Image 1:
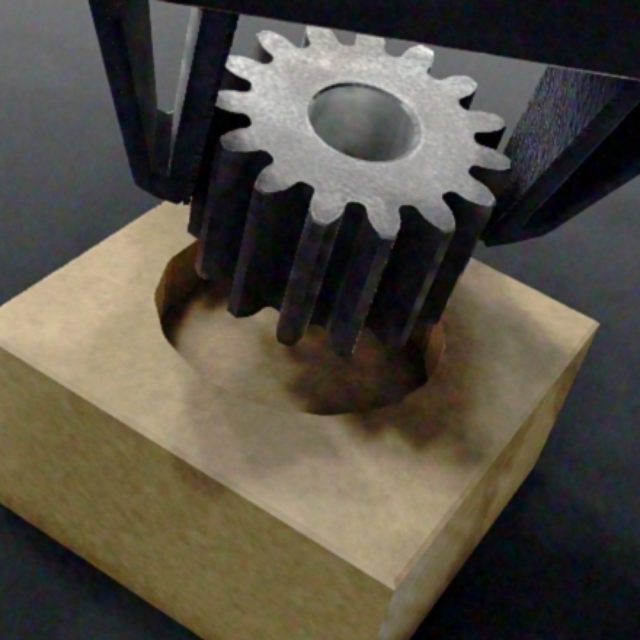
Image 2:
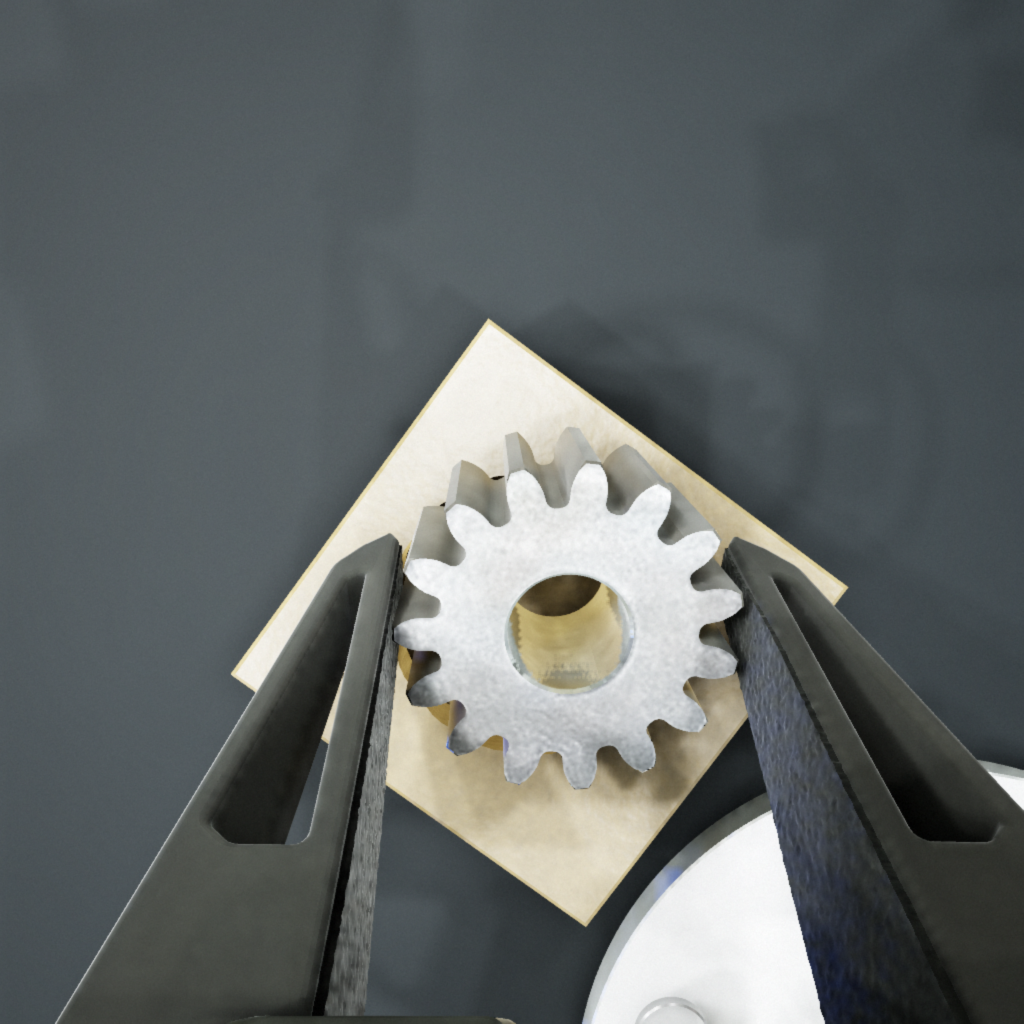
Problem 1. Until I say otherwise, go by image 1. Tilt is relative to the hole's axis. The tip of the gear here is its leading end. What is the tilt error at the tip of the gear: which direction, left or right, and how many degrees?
Left, 3°

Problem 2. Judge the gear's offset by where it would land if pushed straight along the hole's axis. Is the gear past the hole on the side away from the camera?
Yes

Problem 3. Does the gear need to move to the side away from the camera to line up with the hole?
No

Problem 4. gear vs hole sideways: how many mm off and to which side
1.3 mm, right

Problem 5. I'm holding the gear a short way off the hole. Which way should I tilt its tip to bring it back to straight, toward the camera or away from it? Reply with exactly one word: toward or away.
toward

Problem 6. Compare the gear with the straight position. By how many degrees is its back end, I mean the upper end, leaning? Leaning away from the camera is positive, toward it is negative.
-10°
